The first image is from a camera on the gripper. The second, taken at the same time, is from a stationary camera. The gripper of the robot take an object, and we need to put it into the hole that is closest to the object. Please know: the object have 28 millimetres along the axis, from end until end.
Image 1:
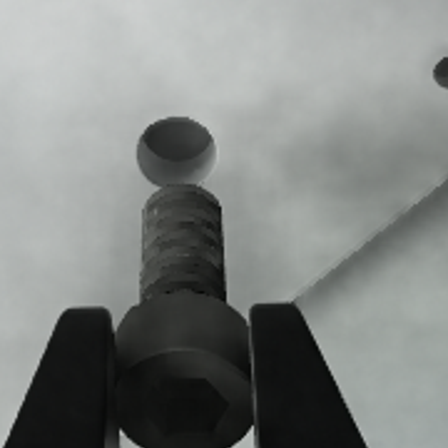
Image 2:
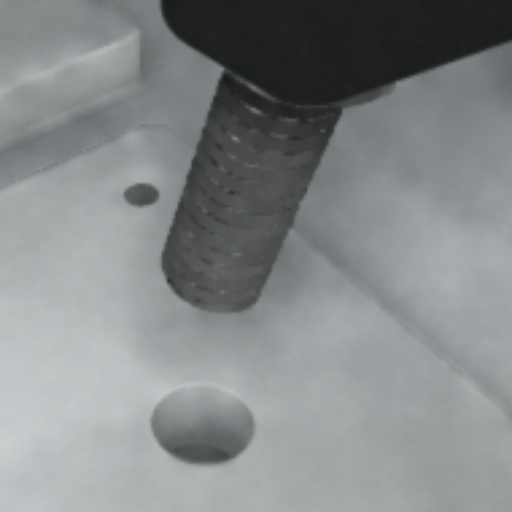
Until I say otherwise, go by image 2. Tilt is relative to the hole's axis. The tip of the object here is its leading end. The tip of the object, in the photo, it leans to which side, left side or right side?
left

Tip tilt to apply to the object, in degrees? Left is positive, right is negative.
-12°

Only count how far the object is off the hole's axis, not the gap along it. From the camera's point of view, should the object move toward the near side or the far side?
Toward the near side.
